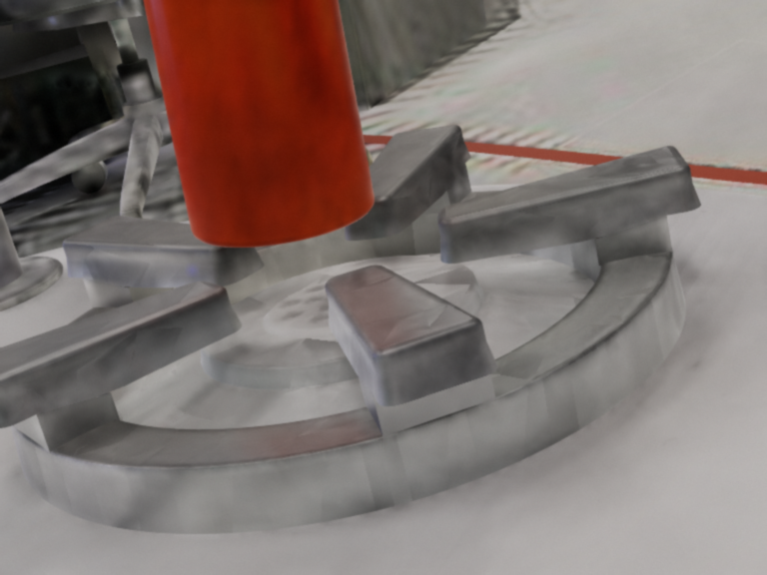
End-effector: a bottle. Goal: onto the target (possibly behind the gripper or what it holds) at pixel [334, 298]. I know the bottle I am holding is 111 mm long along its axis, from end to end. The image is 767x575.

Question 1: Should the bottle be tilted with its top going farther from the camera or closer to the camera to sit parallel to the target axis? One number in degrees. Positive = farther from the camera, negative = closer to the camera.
0
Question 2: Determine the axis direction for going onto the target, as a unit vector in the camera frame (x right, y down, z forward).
[0.22, 0.92, 0.33]
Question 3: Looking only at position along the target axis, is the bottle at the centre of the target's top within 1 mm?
no
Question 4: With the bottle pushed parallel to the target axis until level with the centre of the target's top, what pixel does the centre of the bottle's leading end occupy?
(306, 303)
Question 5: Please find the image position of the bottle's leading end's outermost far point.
(279, 197)
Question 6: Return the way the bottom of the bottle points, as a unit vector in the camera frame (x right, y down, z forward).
[0.15, 0.94, 0.32]
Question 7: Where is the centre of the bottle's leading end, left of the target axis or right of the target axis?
left
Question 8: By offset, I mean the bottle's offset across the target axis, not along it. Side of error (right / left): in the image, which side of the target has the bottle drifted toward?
Left
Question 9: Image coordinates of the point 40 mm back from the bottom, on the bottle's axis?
(246, 12)
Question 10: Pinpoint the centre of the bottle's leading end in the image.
(284, 219)
